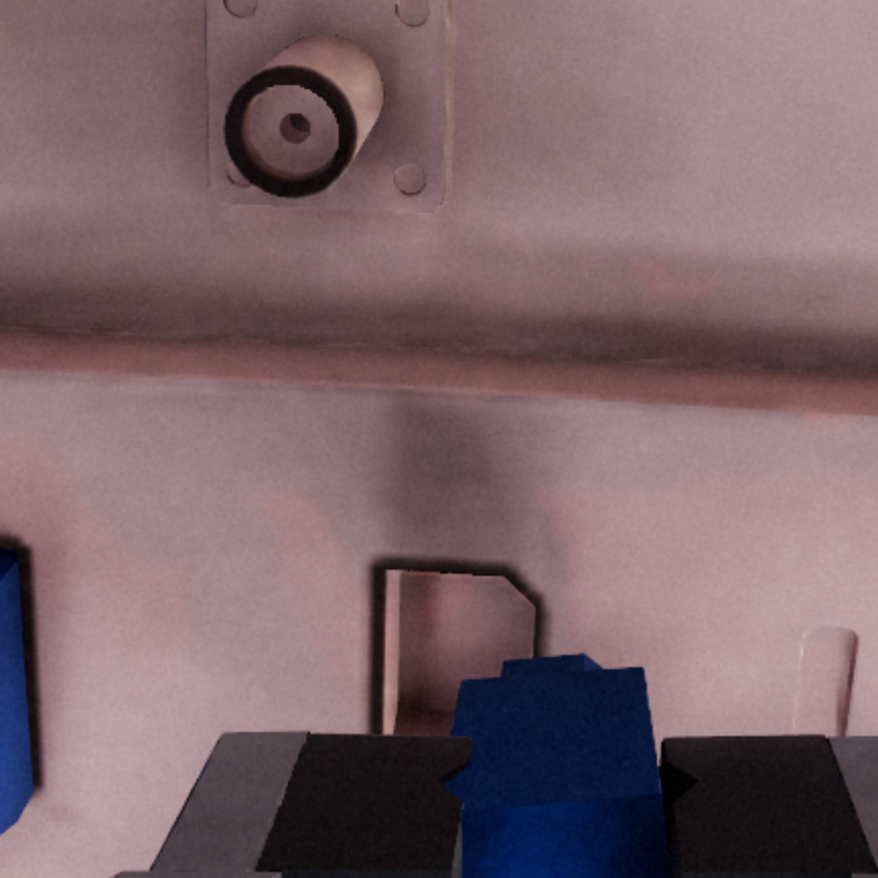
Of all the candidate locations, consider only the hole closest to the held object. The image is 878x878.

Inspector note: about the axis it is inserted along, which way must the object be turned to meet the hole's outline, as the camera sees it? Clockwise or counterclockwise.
clockwise

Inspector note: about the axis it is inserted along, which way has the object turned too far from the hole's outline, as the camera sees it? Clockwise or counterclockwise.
counterclockwise

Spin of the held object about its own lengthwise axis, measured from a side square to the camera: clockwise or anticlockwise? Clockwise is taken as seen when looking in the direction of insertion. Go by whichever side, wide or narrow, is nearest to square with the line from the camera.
Anticlockwise

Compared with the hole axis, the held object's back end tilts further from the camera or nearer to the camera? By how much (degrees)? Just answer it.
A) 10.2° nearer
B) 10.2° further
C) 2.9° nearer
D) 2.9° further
A

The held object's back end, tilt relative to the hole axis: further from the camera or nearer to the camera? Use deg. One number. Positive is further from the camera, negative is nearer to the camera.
-10.2
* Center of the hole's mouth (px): (456, 690)
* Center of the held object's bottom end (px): (568, 768)
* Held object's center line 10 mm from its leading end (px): (567, 842)
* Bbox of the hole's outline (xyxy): [380, 572, 534, 801]
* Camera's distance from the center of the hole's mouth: 11.7 cm
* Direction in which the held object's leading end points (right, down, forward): [-0.03, -0.10, 0.99]
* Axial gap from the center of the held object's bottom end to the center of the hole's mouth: 9.3 mm
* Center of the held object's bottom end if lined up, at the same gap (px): (445, 767)
